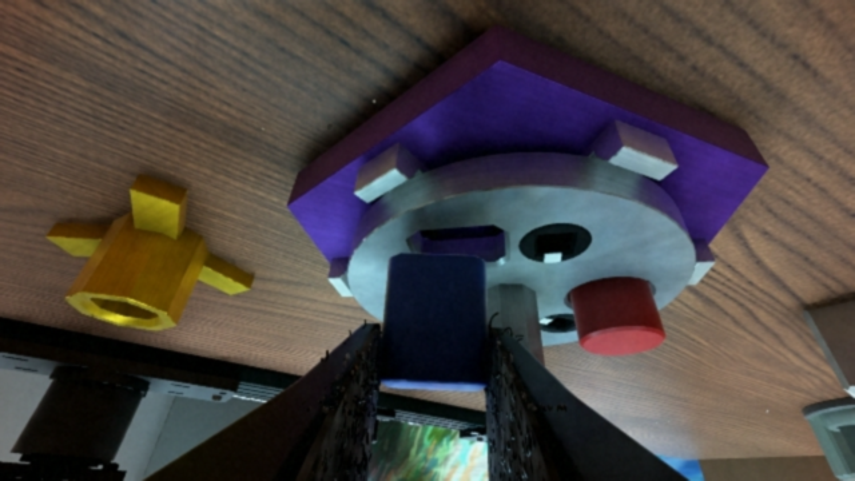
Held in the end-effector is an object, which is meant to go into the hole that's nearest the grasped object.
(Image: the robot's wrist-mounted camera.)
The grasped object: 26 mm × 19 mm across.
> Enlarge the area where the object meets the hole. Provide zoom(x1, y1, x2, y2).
zoom(260, 130, 550, 420)
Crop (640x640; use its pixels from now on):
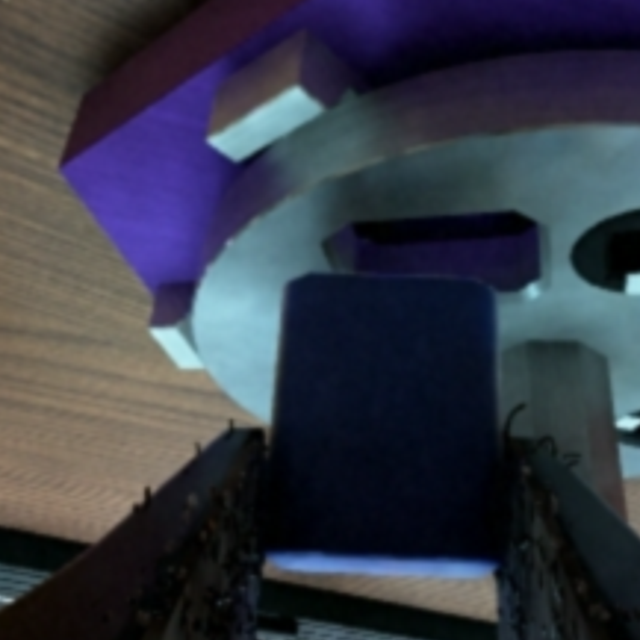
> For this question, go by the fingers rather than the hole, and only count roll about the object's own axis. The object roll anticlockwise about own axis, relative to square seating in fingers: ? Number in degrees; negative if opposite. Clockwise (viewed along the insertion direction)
0
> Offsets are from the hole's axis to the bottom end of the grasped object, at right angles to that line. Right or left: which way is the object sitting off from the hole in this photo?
left
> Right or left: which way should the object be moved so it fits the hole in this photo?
right
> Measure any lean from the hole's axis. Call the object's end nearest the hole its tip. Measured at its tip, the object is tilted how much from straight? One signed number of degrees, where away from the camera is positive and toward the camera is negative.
-9°
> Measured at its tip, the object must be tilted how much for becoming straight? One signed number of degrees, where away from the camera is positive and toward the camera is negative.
+9°
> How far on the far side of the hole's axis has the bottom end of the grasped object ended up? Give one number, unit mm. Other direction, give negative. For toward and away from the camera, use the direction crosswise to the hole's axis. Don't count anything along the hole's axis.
-3.0
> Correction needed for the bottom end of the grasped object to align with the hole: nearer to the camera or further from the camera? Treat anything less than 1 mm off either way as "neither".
Further
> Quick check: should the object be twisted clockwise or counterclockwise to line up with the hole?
counterclockwise
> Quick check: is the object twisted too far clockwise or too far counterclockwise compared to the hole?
clockwise
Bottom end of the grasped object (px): (389, 301)
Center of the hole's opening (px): (438, 266)
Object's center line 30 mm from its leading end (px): (382, 549)
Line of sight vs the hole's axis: 57 deg
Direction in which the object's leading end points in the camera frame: [0.04, -0.90, 0.43]
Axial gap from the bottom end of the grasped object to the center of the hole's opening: 7.5 mm
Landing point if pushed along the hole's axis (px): (391, 252)
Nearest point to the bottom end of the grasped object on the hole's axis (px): (438, 314)
